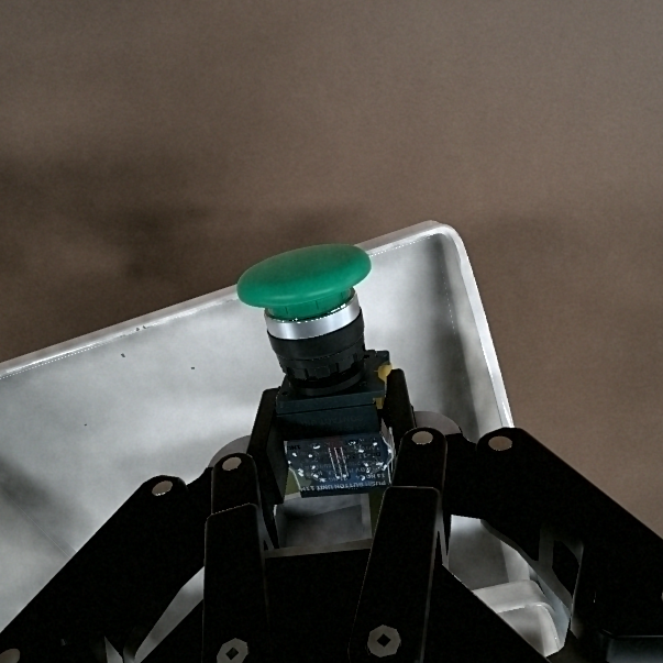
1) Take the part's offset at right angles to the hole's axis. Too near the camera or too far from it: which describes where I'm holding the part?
Too far from it.

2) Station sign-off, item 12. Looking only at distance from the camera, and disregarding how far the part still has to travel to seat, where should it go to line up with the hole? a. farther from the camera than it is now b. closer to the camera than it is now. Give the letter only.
b

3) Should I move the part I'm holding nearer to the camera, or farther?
I should move it nearer.

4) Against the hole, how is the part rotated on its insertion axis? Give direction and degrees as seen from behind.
Clockwise 5.5°

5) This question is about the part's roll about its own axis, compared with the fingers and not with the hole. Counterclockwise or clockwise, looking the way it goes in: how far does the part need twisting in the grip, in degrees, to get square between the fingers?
counterclockwise, 4.7 degrees

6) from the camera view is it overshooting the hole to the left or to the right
to the right

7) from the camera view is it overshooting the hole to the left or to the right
to the right

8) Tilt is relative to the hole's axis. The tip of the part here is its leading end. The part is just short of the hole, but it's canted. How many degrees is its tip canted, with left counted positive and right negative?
+8.3°

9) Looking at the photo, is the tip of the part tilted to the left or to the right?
To the left.

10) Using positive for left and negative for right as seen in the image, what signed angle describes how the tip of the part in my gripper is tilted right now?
8.3°
